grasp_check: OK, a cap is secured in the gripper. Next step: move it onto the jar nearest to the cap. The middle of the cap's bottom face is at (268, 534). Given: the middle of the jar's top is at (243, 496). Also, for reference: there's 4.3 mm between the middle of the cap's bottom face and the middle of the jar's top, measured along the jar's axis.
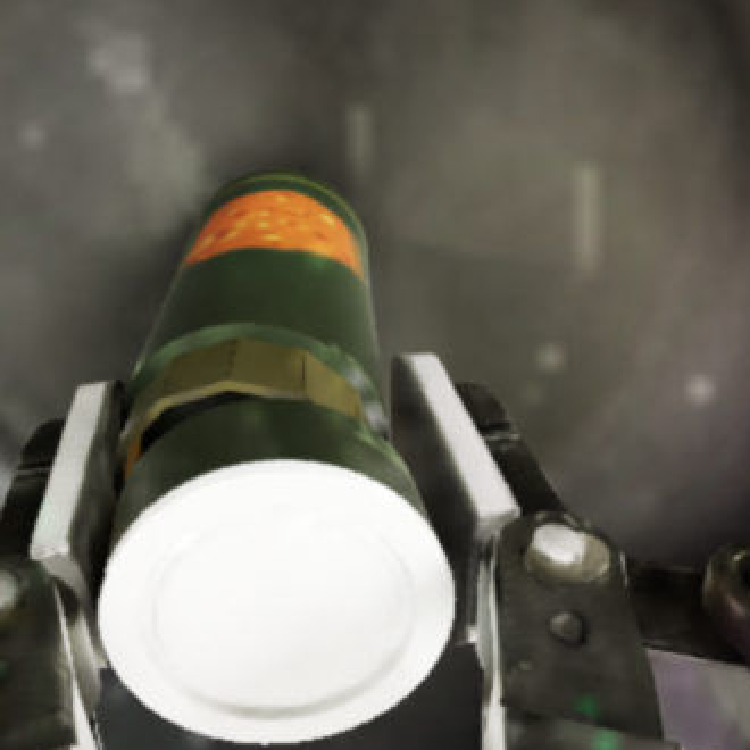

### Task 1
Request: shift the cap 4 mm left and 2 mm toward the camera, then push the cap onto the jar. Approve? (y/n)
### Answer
No. Tilt the cap's rear end 8° left and 6° away from the camera, pivoting on its leading end. Then make that move, and slide it straight on.
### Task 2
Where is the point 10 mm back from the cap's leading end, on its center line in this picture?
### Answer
(274, 589)
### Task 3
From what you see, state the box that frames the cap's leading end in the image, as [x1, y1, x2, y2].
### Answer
[115, 398, 421, 651]
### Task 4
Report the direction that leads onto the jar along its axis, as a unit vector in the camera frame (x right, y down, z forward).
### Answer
[0.11, -0.45, 0.89]
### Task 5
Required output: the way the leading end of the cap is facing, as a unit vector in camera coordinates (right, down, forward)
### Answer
[-0.03, -0.37, 0.93]
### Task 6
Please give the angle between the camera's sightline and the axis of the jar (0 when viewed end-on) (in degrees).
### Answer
41
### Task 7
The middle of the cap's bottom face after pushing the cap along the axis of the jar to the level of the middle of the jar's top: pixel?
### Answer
(271, 511)
